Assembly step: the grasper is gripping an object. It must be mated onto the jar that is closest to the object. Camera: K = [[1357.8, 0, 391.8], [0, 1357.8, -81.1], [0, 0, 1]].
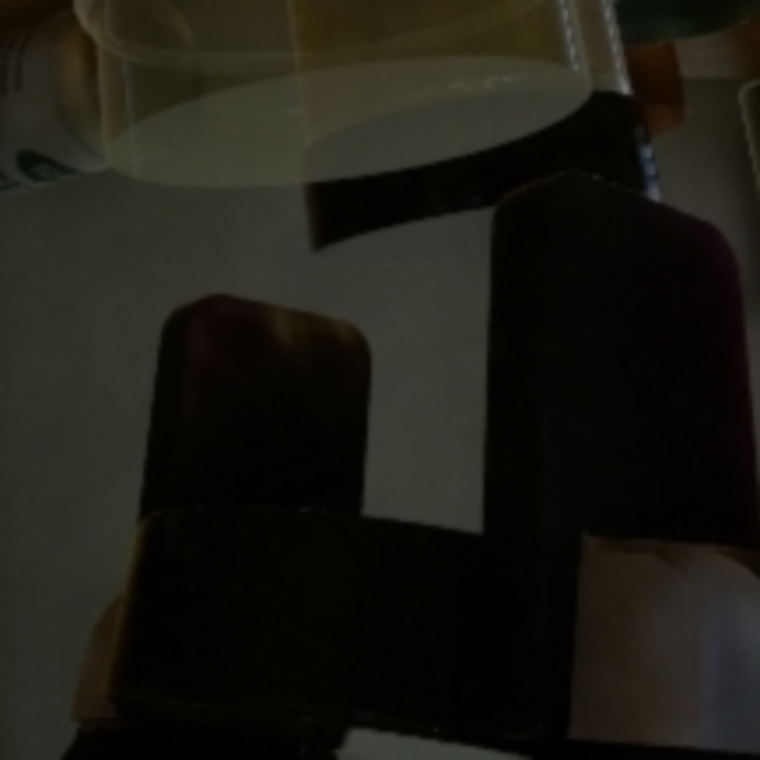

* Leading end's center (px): [406, 570]
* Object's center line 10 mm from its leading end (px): [389, 710]
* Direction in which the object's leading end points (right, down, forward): [0.14, -0.82, 0.55]
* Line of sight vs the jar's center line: 78 deg
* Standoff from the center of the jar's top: 33.5 mm
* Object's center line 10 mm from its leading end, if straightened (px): [424, 709]
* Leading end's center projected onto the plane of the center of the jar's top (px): [352, 166]

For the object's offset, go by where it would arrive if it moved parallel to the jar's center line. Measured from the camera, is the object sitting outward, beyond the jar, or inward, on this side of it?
Outward

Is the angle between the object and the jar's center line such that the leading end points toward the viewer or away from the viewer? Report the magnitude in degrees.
13 deg away

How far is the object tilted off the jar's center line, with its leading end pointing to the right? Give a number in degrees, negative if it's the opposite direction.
16

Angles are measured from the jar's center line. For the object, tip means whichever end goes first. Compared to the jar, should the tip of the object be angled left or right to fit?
Left.
